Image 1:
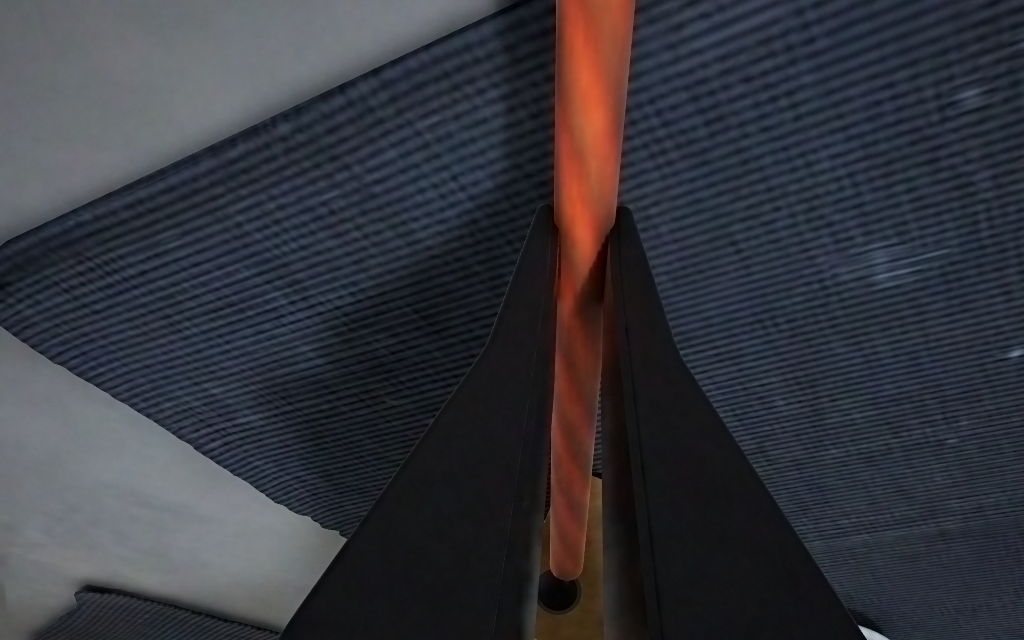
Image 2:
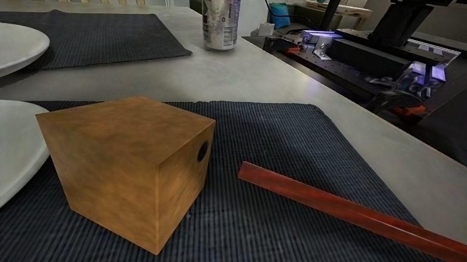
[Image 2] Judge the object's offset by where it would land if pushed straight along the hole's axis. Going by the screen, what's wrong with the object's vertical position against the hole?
It's low
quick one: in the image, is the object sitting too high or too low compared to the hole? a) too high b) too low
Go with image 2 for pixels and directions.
b
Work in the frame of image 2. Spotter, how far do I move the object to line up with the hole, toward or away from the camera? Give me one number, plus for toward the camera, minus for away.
-2 mm
